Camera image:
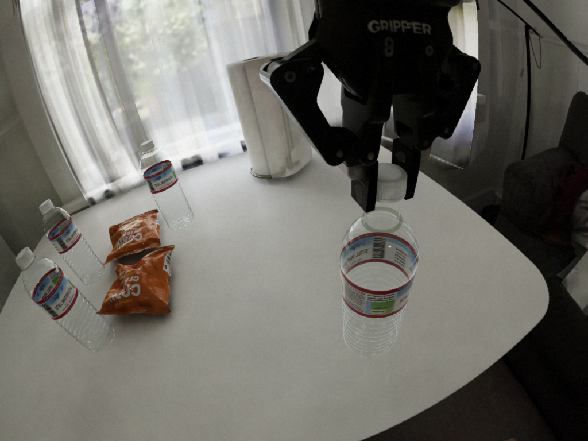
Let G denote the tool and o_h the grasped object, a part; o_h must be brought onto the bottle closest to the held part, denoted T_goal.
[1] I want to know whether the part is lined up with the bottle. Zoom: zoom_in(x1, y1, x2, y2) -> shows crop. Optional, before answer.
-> zoom_in(340, 140, 450, 250)
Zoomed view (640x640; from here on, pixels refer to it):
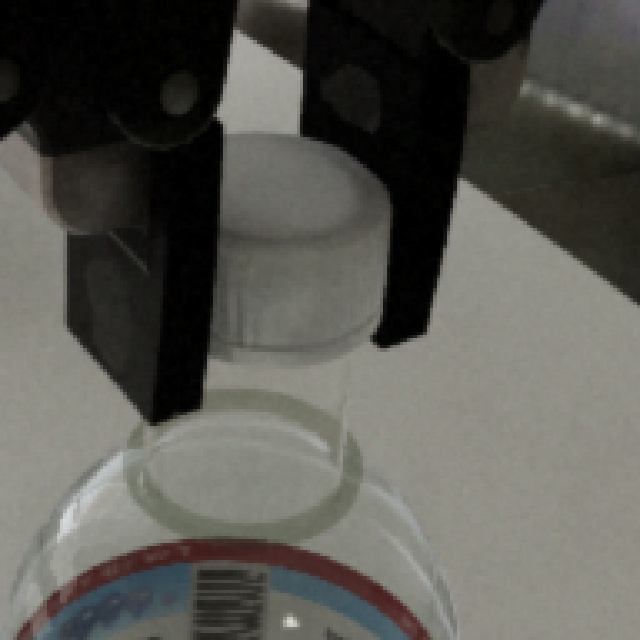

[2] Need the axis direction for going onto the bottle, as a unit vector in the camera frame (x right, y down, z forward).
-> [0.16, 0.78, 0.61]

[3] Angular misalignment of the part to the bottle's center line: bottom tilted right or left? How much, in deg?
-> 2 degrees left

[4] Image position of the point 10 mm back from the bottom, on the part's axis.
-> (269,222)

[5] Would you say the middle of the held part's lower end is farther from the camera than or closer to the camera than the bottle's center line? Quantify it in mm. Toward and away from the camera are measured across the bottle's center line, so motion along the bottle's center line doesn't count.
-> 7.2 mm farther

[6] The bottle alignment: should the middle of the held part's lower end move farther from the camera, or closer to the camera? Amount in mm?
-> 7.2 mm closer

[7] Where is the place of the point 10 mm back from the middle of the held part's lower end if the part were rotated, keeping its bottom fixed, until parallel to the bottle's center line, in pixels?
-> (266,221)

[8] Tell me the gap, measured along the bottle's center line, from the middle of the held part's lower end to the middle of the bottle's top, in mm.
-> 18.6

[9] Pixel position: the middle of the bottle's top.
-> (243,457)

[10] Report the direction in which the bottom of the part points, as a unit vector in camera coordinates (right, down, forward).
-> [0.14, 0.76, 0.64]

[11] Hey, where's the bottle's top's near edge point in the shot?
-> (238,539)

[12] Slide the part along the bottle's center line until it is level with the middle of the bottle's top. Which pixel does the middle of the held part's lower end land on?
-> (257,422)

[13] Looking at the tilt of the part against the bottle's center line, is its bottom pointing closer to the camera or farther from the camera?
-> Farther

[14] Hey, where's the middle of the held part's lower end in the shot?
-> (263,295)

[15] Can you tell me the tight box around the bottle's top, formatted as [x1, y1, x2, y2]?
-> [122, 386, 362, 538]

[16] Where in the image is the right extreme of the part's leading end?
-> (382,305)
